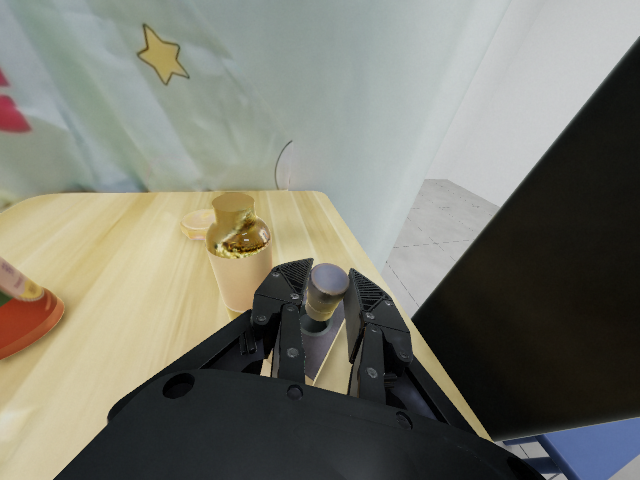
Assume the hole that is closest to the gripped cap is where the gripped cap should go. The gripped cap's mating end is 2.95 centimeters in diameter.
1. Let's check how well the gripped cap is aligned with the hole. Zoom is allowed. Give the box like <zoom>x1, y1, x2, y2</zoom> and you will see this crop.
<zoom>270, 250, 370, 350</zoom>
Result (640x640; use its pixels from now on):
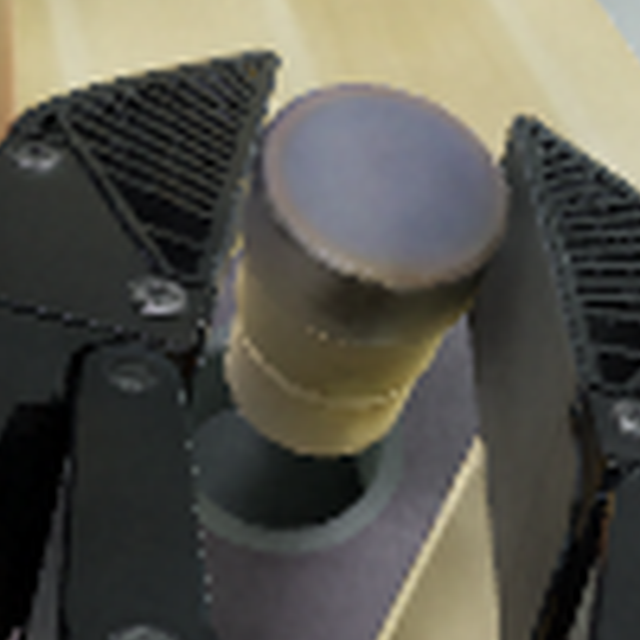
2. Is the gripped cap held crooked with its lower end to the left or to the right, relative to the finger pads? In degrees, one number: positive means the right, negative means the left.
0.6
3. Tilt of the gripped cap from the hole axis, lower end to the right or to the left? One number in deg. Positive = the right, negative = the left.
-3.6
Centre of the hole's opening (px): (281, 425)
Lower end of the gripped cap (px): (315, 371)
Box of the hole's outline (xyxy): [176, 334, 384, 529]
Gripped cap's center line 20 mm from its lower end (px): (342, 291)
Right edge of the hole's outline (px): (384, 449)
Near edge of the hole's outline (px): (259, 528)
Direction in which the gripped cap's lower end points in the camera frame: [-0.19, 0.77, 0.61]
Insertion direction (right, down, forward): [-0.12, 0.77, 0.62]
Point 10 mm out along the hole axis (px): (288, 390)
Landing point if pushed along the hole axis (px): (302, 430)
